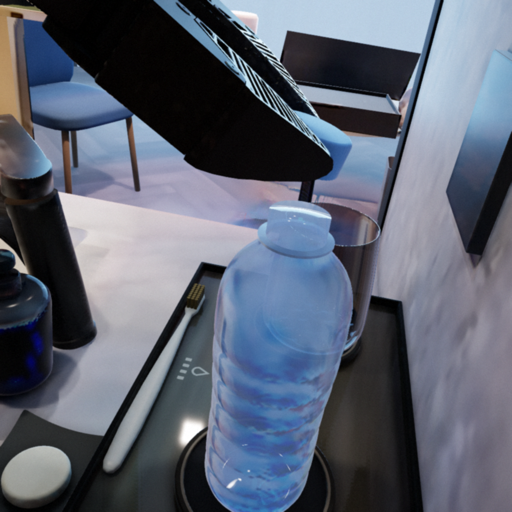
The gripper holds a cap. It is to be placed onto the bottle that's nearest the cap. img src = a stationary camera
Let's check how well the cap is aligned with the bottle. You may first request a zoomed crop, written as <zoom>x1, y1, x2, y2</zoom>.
<zoom>220, 80, 400, 260</zoom>
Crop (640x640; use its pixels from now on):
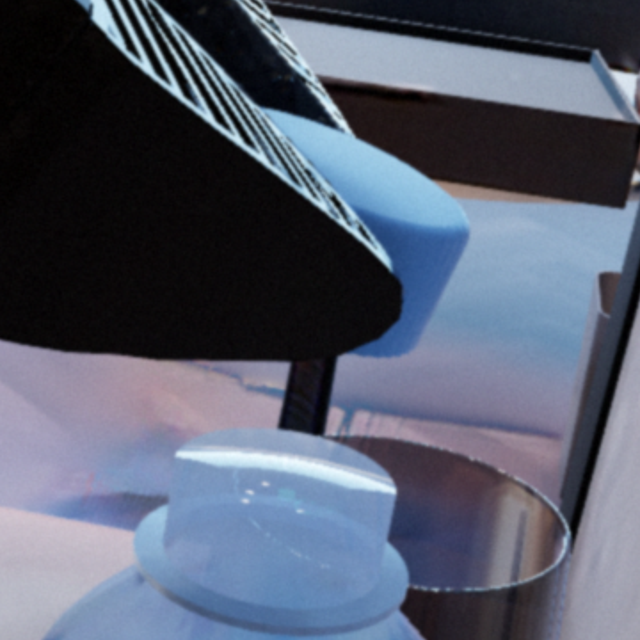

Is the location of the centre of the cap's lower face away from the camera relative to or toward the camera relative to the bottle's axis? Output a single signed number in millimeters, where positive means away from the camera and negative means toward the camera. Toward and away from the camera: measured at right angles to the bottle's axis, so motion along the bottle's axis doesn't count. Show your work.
Lower end at (286, 285), bottle at (285, 475)
Gap along the axis ≈ 22.6 mm
Pushed straight on, it lands at (254, 478)
Its miss has a component of 7.7 px toward the camera
Scale that way ≈ 3.77 px/mm
Offset = 7.7 / 3.77 = 2.0 mm
Final answer: -2.0

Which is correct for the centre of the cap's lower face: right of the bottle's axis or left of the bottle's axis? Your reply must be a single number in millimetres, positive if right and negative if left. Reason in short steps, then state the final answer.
Lower end at (286, 285), bottle at (285, 475)
Gap along the axis ≈ 22.6 mm
Pushed straight on, it lands at (254, 478)
Its miss has a component of 29.6 px left
Scale that way ≈ 8.93 px/mm
Offset = 29.6 / 8.93 = 3.3 mm
Final answer: -3.3
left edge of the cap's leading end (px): (153, 231)
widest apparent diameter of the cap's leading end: 287 px
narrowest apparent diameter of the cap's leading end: 86 px
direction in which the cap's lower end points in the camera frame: [-0.35, 0.81, 0.48]
